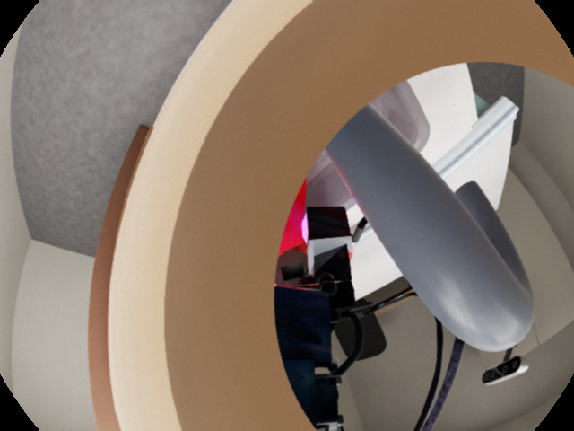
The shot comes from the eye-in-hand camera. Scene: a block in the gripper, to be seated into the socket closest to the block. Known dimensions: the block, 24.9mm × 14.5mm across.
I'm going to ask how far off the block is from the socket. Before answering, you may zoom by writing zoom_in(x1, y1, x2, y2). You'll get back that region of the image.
zoom_in(250, 200, 350, 300)
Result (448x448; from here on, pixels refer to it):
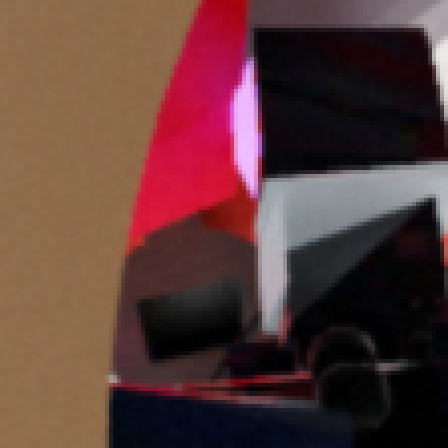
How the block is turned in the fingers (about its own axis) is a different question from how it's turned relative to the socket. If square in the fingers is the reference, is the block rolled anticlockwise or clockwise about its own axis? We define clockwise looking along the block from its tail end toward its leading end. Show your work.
Across its leading end, its midline runs from (101, 216) to (221, 165)
Square in the fingers, that would run from (96, 192) to (228, 188)
So it's rolled about 24° anticlockwise
Answer: anticlockwise
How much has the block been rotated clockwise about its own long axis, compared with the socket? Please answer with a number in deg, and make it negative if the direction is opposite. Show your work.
Across its leading end, its midline runs from (101, 216) to (221, 165)
Matched to the socket, that would run from (97, 204) to (226, 175)
So it's rolled about 12° anticlockwise
Answer: -12
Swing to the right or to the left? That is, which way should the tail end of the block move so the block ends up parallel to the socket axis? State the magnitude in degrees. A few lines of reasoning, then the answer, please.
Leading end at (162, 190)
20 mm back along its center line: (158, 135)
If it were straight, that would be at (156, 134)
The difference has a component of 2.6 px to the right
At about 5.85 px/mm, that's 2.6 / 5.85 = 0.4 mm
Its tail end leans asin(0.4 / 20) = 1° that way, so its leading end points to the left
Answer: left, 1°
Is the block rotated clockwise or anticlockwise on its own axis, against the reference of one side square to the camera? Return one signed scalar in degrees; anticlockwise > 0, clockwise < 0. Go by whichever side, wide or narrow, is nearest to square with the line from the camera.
21
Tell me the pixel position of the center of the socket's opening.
(197, 318)
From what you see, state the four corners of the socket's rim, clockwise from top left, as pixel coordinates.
(135, 300), (242, 274), (261, 336), (150, 363)
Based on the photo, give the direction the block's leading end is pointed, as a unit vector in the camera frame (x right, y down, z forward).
[0.03, 0.57, 0.82]
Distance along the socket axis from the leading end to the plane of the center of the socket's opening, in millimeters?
Can't tell exactly at this size: probably 49 to 75 mm. A closer look would help.
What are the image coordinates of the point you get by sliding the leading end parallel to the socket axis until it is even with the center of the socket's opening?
(177, 319)
